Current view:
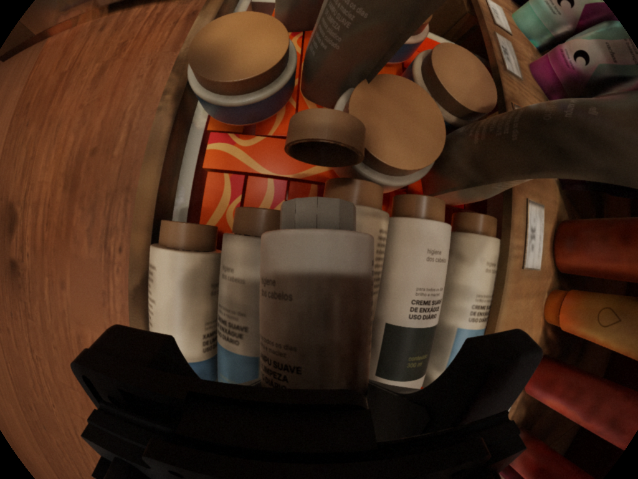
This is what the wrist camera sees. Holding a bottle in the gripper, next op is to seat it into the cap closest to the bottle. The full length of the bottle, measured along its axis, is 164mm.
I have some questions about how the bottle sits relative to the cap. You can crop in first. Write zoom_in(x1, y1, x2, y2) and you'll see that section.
zoom_in(130, 80, 520, 470)
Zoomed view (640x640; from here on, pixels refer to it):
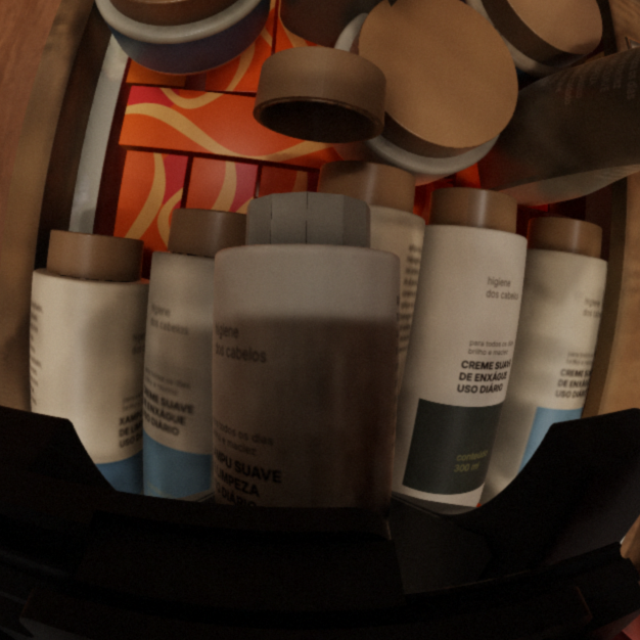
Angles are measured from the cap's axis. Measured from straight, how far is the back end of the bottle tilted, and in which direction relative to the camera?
5°, toward the camera
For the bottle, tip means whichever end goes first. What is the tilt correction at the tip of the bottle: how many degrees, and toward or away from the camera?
5° toward the camera
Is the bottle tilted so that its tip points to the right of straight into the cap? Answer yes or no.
no
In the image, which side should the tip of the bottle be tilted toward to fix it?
Right
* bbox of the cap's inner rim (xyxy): [260, 101, 376, 142]
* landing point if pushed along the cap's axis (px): x=319, y=118
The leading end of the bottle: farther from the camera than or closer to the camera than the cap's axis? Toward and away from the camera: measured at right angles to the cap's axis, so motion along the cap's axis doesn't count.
closer
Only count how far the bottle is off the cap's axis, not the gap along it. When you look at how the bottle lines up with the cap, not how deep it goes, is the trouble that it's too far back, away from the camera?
No
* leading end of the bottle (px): x=308, y=207
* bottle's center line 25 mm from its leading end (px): x=306, y=285
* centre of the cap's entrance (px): x=317, y=124
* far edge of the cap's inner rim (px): x=315, y=141
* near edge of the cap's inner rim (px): x=320, y=102
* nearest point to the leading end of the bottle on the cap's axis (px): x=307, y=209
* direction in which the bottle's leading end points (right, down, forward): [0.02, -1.00, 0.10]
